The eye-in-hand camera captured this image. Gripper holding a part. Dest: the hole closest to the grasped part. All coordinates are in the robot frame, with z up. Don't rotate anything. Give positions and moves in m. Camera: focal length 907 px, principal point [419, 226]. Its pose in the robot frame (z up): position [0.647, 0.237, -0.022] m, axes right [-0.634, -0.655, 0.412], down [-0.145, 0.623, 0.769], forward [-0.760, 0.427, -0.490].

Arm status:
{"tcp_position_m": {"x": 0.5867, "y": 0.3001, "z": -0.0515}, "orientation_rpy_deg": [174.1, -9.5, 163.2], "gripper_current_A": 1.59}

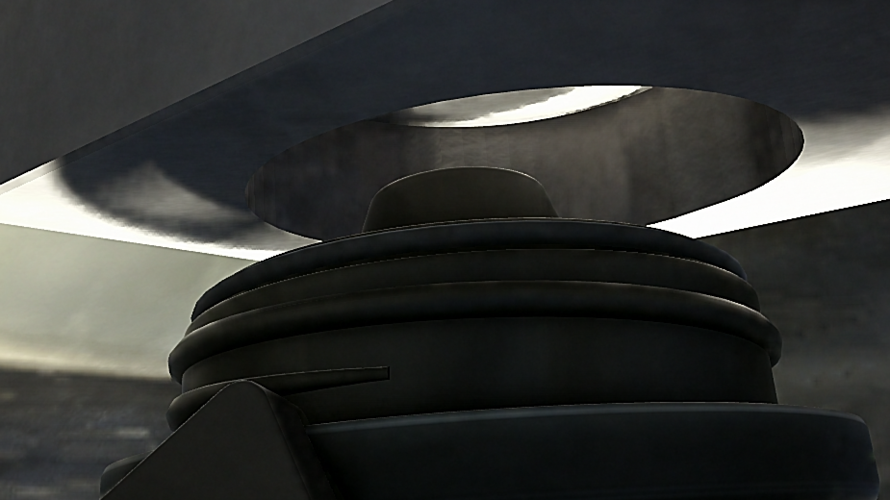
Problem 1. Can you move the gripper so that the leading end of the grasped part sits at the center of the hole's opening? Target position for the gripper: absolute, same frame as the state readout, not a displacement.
{"x": 0.5766, "y": 0.2958, "z": -0.0518}
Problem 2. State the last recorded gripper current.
1.59 A
